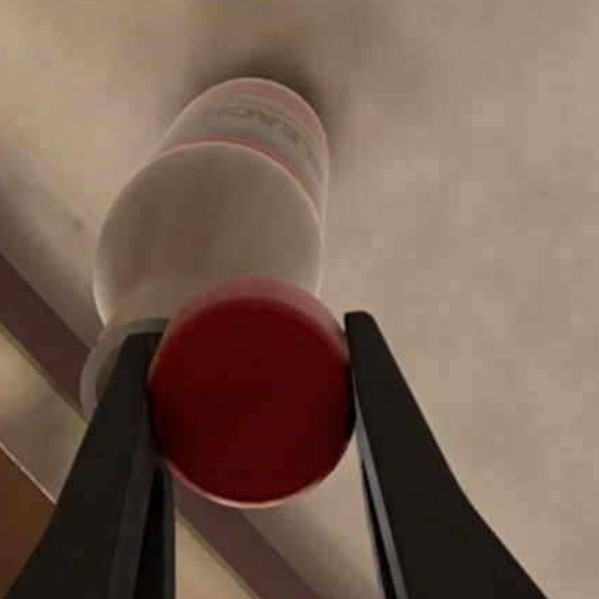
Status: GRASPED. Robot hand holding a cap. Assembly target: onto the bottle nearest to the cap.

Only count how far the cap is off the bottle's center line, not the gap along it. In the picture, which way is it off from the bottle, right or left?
right
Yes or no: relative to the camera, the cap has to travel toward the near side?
No
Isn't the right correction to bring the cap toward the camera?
No
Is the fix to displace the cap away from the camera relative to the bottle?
Yes
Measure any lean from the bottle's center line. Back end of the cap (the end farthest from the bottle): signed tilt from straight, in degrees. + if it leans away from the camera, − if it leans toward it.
-10.2°
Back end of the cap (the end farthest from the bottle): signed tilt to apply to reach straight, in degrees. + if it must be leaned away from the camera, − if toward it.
10.2°
